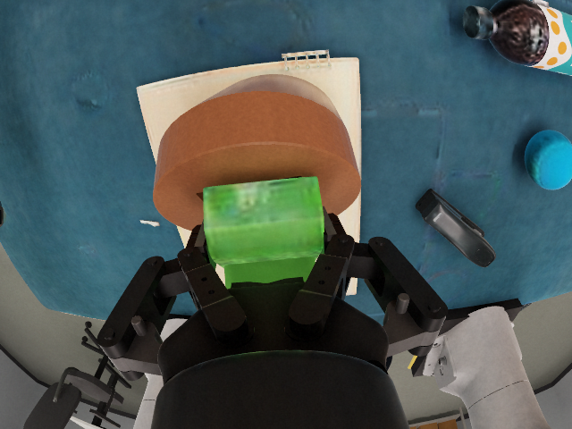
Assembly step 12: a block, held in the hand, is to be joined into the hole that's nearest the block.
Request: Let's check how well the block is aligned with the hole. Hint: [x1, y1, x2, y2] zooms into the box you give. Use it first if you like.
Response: [140, 130, 380, 370]
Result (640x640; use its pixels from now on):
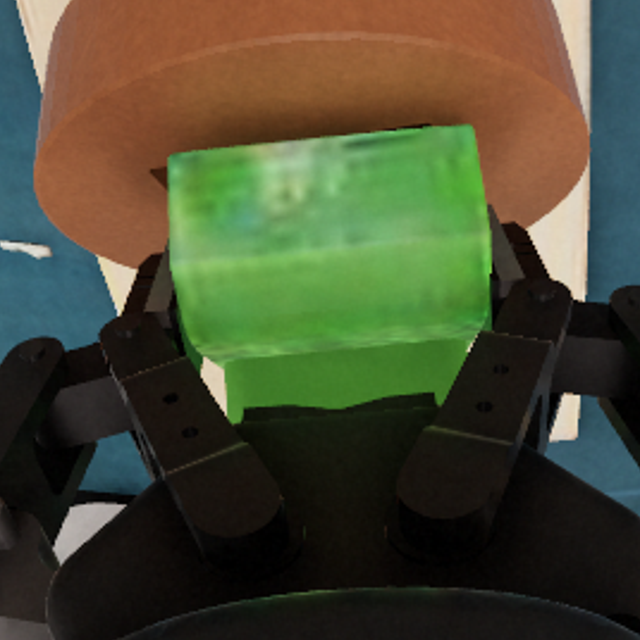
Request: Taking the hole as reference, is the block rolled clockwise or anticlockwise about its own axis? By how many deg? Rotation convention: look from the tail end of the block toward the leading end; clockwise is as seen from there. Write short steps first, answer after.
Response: Across its leading end, its midline runs from [198, 203] to [459, 177]
Matched to the hole, that would run from [203, 209] to [459, 171]
So it's rolled about 8° clockwise
Answer: clockwise, 8°
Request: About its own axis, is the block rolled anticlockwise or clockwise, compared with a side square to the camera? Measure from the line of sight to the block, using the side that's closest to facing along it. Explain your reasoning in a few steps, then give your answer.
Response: Across its leading end, its midline runs from [198, 203] to [459, 177]
Square to the camera, that would run from [197, 202] to [458, 179]
So it's rolled about 2° anticlockwise
Answer: anticlockwise
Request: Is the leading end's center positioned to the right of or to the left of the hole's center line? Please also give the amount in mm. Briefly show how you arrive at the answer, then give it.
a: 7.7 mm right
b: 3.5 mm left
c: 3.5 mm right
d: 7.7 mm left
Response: Leading end at [328, 190], hole at [314, 202]
Gap along the axis ≈ 3.0 mm
Pushed straight in, it lands at [327, 178]
Its miss has a component of 14.3 px to the right
Scale that way ≈ 4.08 px/mm
Offset = 14.3 / 4.08 = 3.5 mm
Answer: c
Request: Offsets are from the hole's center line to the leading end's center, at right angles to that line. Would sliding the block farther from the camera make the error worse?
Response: No
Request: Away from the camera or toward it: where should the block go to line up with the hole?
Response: Away from it
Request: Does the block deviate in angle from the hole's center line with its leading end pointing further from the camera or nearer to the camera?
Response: nearer
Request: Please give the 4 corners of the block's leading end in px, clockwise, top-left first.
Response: [166, 152], [473, 121], [448, 218], [222, 241]
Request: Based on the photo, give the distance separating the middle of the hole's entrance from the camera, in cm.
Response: 19.6 cm
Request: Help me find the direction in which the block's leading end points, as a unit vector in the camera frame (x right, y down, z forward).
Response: [-0.11, -0.94, 0.31]
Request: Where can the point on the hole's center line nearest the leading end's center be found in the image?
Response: [315, 212]
